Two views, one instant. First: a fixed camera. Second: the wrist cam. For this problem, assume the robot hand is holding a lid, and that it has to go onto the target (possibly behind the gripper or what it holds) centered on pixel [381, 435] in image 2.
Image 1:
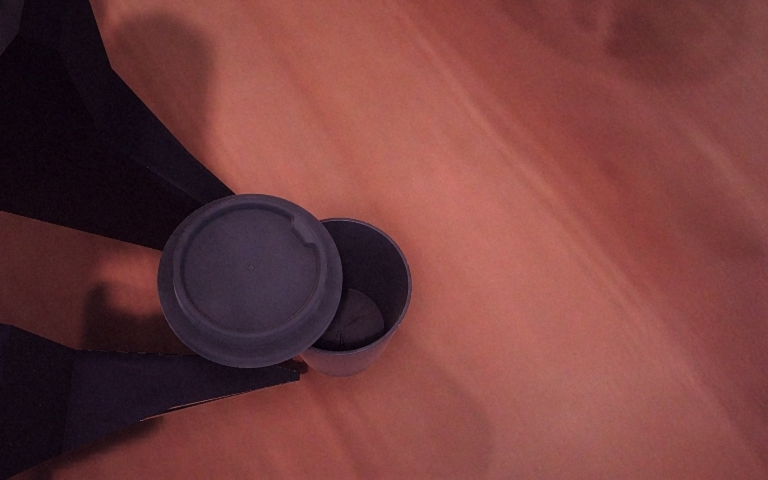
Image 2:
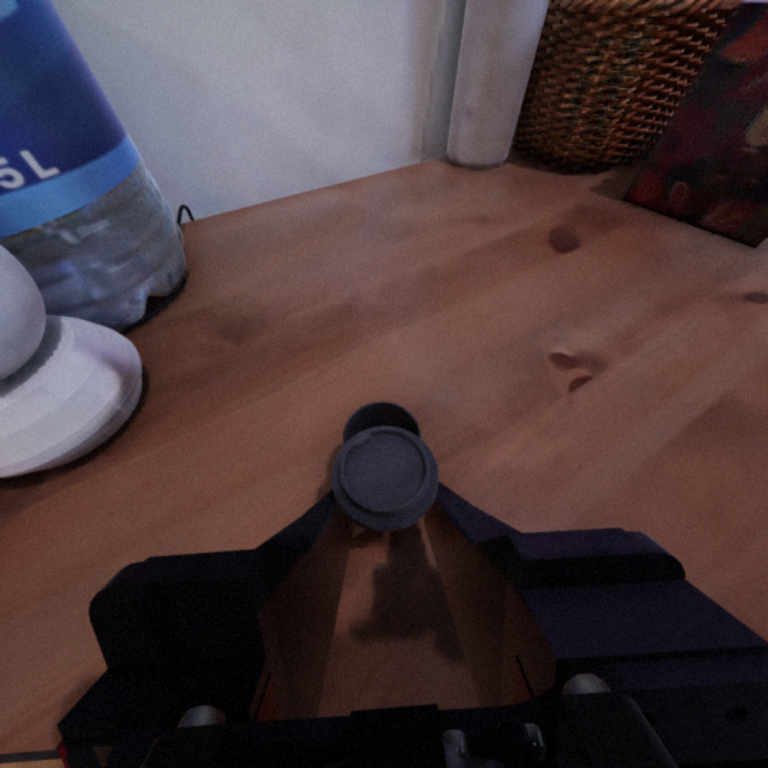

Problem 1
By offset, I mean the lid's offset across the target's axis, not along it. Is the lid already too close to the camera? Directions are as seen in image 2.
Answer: Yes
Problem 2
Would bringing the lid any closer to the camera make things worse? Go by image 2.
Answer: Yes
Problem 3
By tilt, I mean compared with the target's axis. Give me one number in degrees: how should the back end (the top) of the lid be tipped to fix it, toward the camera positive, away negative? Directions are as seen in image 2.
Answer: +5°
